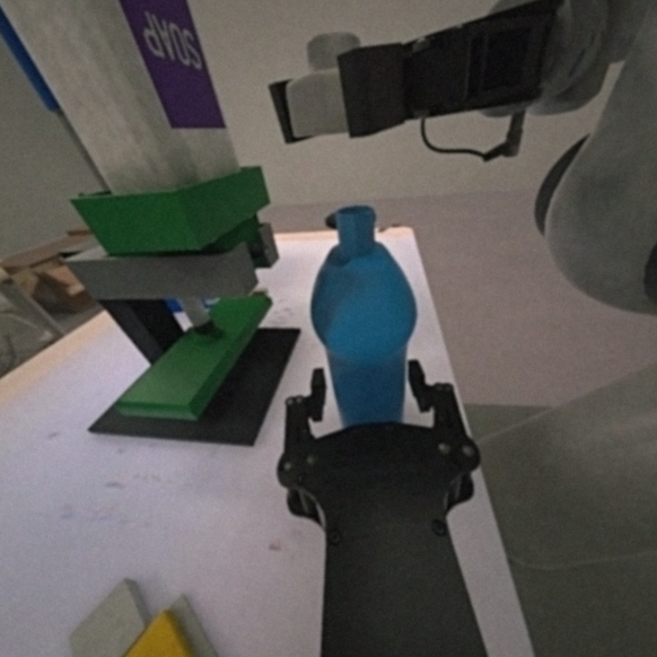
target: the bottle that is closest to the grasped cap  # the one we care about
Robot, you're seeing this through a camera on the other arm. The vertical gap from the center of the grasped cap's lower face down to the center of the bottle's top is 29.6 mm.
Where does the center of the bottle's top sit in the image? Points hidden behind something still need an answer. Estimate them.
(354, 210)
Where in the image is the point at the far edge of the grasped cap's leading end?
(340, 133)
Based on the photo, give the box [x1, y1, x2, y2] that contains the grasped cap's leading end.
[294, 128, 386, 137]
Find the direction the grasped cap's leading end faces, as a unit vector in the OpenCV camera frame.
[0.08, 0.82, 0.57]
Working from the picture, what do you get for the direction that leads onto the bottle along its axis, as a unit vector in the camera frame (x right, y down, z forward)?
[0.08, 0.81, 0.58]
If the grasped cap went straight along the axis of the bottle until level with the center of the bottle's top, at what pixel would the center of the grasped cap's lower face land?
(347, 215)
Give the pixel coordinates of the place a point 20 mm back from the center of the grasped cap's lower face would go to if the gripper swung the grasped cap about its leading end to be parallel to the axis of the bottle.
(333, 56)
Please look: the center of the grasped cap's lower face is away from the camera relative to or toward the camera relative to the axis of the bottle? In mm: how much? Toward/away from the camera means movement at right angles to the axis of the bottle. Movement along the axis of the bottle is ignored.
toward, 9 mm
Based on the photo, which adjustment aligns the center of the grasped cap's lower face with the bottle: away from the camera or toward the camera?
away
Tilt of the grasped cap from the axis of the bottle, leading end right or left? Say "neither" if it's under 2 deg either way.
neither
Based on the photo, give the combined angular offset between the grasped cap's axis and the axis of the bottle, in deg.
0.5 deg
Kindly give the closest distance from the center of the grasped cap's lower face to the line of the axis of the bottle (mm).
9 mm
